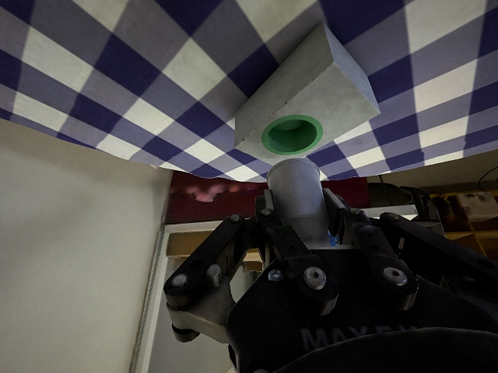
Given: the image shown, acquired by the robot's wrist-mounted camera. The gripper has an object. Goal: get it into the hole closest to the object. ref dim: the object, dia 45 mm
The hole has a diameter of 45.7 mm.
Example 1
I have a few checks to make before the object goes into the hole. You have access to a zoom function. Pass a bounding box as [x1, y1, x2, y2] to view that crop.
[150, 30, 380, 260]
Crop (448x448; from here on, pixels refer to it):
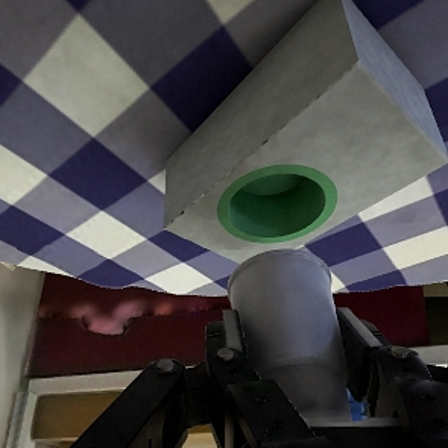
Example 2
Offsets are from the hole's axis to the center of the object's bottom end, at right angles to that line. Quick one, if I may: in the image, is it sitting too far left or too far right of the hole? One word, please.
left
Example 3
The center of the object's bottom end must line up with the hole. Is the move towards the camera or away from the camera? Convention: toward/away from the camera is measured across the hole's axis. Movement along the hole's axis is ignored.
towards
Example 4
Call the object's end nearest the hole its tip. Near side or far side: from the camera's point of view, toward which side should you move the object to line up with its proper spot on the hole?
Near side
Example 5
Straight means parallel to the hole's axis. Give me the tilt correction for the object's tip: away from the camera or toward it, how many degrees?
Toward the camera, 12.0°
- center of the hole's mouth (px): [275, 208]
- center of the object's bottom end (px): [278, 285]
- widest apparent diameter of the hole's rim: 99 px
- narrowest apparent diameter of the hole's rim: 62 px
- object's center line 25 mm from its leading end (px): [285, 331]
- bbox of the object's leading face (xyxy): [227, 248, 330, 316]
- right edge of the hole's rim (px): [325, 201]
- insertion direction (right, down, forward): [0.01, -0.89, 0.45]
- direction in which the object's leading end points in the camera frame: [0.01, -0.78, 0.63]
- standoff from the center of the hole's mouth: 39 mm
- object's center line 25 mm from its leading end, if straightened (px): [283, 338]
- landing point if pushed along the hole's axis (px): [270, 215]
